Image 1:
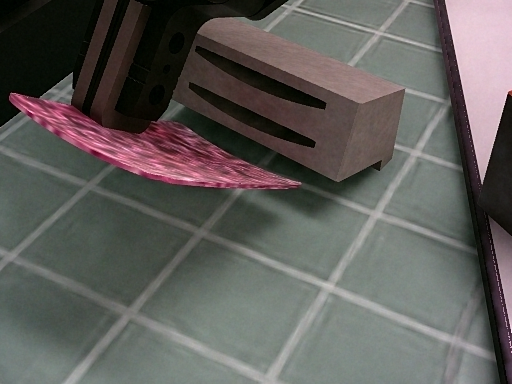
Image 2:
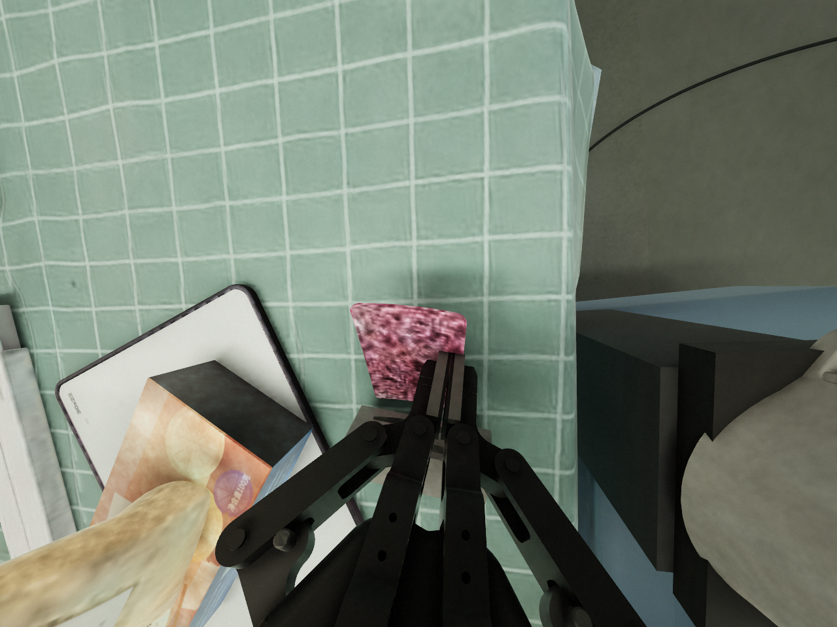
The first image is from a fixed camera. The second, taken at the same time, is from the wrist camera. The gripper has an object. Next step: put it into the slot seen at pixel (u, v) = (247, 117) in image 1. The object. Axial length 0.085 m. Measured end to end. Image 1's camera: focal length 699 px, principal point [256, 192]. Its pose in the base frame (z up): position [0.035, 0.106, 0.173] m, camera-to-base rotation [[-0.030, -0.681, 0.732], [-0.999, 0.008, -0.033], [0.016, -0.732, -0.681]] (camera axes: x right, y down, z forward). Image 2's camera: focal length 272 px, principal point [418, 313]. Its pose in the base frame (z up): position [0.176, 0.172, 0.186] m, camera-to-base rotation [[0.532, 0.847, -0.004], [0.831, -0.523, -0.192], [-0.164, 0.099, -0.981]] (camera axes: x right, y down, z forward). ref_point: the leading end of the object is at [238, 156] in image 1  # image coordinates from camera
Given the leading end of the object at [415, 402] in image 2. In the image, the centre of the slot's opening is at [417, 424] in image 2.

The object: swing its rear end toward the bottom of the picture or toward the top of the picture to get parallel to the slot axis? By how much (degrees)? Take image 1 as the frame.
Down, 13 degrees

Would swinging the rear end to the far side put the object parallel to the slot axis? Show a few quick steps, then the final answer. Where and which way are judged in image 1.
Leading end at [238, 156]
50 mm back along its center line: [158, 147]
If it were straight, that would be at [139, 193]
The difference has a component of 26.8 px to the near side
At about 2.35 px/mm, that's 26.8 / 2.35 = 11.4 mm
Its rear end leans asin(11.4 / 50) = 13° that way, so its leading end points to the far side
Answer: Yes

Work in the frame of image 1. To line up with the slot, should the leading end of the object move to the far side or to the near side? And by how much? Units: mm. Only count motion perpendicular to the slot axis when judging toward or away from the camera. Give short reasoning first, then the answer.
Image 1: leading end at [238, 156], slot at [247, 117]
Image 2: leading end at [415, 402], slot at [417, 424]
Let g be the gap along the axis, d the offset away from image 1's camera, and s the offset downward in image 1
s ≈ 12.1 mm
In image 1 it looks 7.2 mm out along the axis: 0.61 g + 0.79 d - 0.03 s = 7.2
In image 2 it looks -1.9 mm across the axis (right is positive): 0.86 d - 0.51 s = -1.9
Solving: g = 6.0 mm, d = 5.0 mm
Answer: Near side, 5.0 mm

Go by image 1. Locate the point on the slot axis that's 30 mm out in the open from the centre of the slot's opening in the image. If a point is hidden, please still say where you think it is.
[193, 133]

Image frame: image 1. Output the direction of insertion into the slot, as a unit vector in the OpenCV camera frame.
[0.58, -0.26, 0.77]

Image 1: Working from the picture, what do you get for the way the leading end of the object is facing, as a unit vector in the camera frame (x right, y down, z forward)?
[0.45, 0.01, 0.90]

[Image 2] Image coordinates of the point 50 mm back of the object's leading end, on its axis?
[411, 356]

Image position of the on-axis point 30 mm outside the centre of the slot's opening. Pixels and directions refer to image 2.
[419, 387]

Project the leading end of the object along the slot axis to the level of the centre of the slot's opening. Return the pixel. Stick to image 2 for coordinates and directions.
[415, 409]

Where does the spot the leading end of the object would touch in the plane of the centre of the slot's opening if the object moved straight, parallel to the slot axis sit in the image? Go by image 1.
[248, 152]

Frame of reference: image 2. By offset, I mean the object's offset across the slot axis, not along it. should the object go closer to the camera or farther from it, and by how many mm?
closer to the camera, 12.9 mm

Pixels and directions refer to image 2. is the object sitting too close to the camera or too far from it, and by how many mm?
too far from the camera, 12.9 mm
